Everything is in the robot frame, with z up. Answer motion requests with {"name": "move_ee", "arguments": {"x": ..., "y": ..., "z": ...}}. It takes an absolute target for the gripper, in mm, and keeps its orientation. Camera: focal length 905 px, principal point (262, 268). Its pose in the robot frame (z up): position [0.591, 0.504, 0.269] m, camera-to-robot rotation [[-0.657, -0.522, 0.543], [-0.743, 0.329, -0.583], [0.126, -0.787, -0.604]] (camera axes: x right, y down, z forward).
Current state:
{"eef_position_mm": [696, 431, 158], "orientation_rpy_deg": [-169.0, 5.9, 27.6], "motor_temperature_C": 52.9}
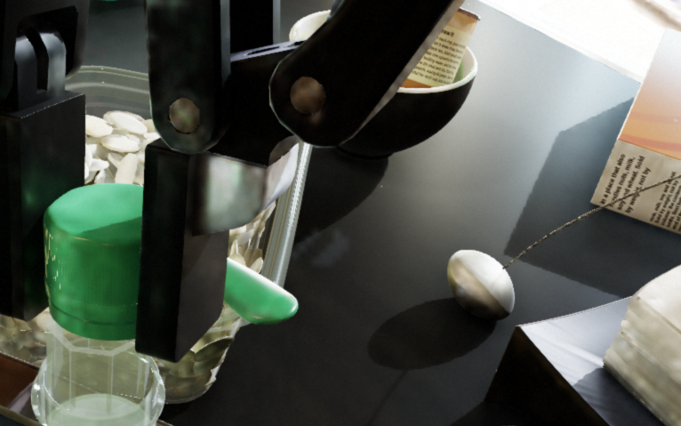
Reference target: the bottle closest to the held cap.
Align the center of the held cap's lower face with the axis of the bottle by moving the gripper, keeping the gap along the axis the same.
{"name": "move_ee", "arguments": {"x": 697, "y": 433, "z": 158}}
